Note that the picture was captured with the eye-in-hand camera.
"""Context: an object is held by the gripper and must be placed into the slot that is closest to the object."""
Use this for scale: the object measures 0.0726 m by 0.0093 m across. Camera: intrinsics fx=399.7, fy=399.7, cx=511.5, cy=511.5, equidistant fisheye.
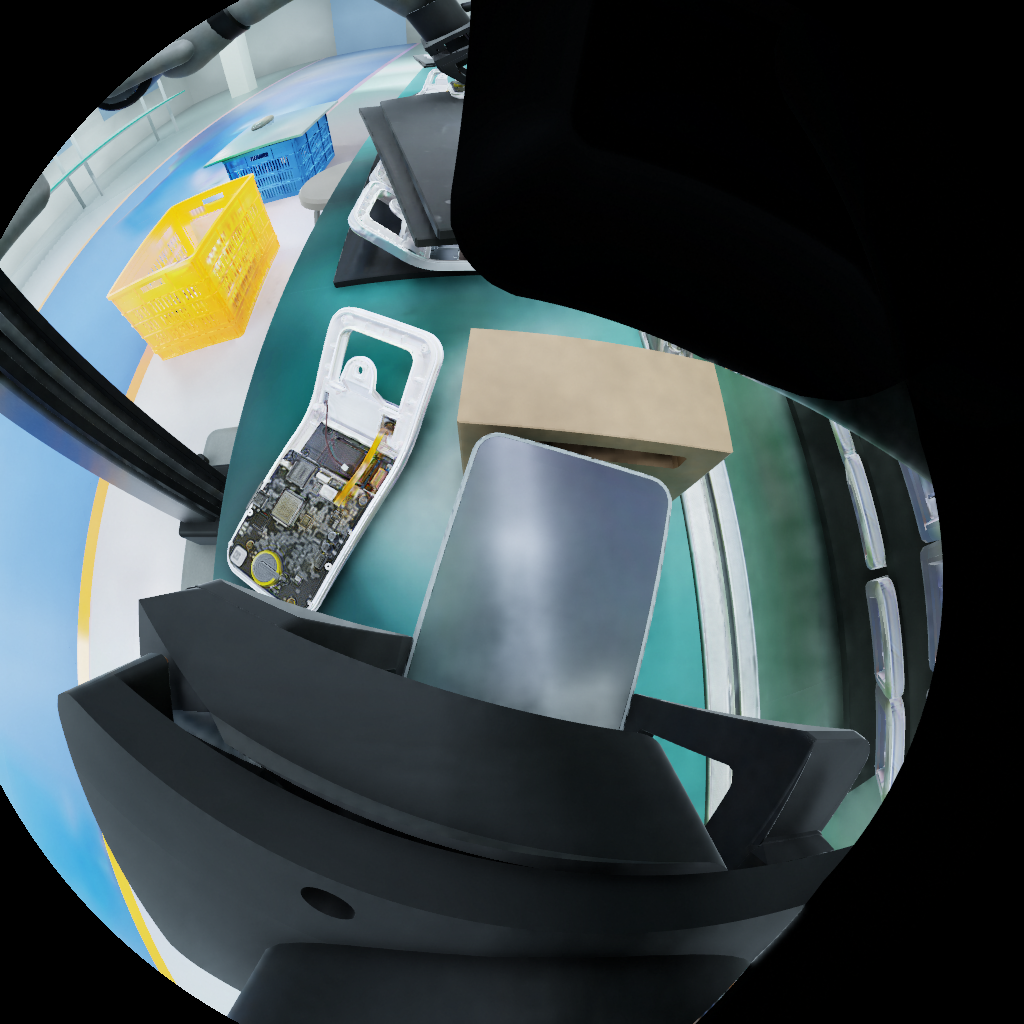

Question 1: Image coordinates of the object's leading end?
[578, 458]
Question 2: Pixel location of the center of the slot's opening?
[597, 453]
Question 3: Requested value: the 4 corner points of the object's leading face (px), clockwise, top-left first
[491, 428], [665, 479], [656, 487], [491, 440]
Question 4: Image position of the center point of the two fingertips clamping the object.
[519, 688]
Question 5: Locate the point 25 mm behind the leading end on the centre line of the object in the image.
[562, 524]
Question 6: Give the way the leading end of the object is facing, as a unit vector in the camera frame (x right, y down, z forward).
[0.26, -0.92, 0.28]
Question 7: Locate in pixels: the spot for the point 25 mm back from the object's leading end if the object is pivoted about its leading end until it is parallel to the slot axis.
[578, 525]
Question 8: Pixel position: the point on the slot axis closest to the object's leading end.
[597, 472]
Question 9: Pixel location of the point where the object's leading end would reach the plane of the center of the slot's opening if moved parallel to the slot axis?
[578, 438]
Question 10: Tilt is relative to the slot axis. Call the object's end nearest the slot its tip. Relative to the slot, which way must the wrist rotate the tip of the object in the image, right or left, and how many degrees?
Left, 12 degrees
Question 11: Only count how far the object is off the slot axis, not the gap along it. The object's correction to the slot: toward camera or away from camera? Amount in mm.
Away from camera, 12.8 mm.
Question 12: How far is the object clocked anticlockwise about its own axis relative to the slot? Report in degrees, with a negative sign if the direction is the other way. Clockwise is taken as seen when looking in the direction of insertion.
0
